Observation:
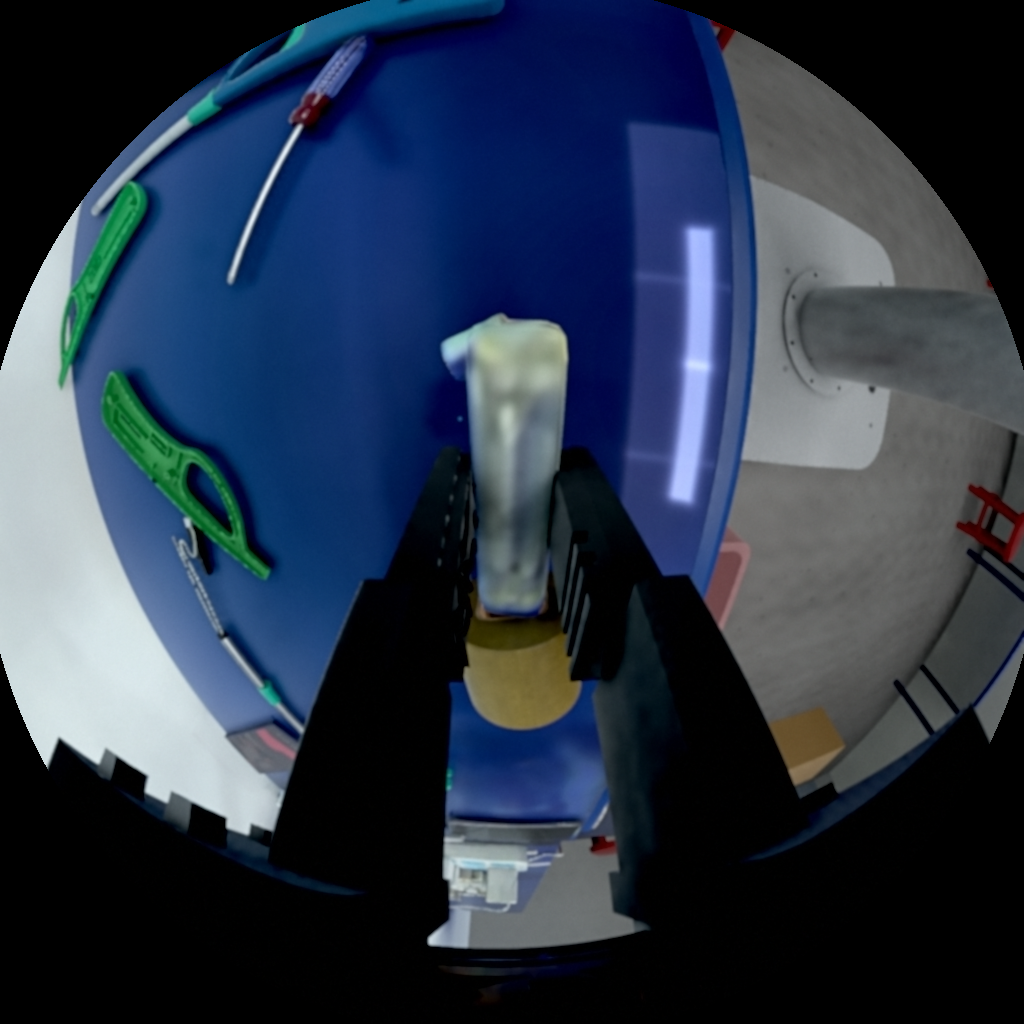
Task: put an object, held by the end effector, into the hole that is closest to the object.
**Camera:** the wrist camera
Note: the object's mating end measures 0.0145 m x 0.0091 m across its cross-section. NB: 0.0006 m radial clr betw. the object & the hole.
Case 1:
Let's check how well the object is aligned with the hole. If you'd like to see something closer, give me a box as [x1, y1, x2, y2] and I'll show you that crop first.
[360, 360, 700, 700]
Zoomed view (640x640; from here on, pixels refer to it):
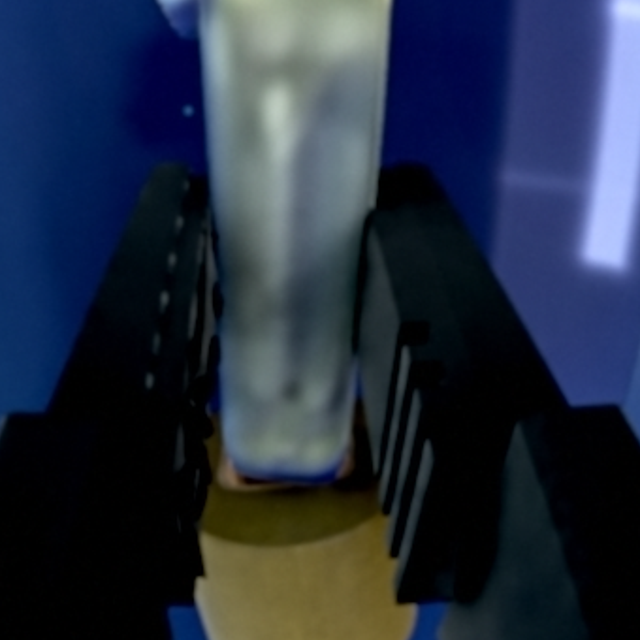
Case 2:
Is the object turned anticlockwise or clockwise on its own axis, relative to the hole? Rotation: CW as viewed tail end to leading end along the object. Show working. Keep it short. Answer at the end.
Across its leading end, its midline runs from (236, 455) to (339, 466)
Matched to the hole, that would run from (236, 460) to (339, 460)
So it's rolled about 8° clockwise
So: clockwise
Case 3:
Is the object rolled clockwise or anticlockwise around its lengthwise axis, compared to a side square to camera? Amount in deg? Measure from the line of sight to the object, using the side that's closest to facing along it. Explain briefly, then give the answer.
Across its leading end, its midline runs from (236, 455) to (339, 466)
Square to the camera, that would run from (236, 460) to (339, 461)
So it's rolled about 7° clockwise
So: 7° clockwise
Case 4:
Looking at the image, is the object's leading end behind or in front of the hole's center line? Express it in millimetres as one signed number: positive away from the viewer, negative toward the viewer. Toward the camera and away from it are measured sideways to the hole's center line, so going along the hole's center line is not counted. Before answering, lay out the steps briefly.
Leading end at (287, 461), hole at (286, 457)
Gap along the axis ≈ 1.4 mm
Pushed straight in, it lands at (288, 469)
Its miss has a component of 12.2 px toward the viewer
Scale that way ≈ 4.86 px/mm
Offset = 12.2 / 4.86 = 2.5 mm
So: -2.5
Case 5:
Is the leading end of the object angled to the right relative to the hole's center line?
no
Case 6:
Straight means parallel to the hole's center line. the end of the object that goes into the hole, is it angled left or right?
left
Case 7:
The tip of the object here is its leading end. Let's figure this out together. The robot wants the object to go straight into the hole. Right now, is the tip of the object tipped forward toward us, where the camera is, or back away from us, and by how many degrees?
Back away from us, 13 degrees.
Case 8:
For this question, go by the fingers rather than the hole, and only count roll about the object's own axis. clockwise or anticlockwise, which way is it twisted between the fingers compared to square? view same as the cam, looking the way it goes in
clockwise
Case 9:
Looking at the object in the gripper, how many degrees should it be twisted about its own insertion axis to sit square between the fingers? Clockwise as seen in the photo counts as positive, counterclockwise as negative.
-9°
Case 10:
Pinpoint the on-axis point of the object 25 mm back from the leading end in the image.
(289, 304)
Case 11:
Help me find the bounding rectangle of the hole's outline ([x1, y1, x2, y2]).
[224, 428, 349, 487]
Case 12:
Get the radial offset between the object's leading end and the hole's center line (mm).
2.5
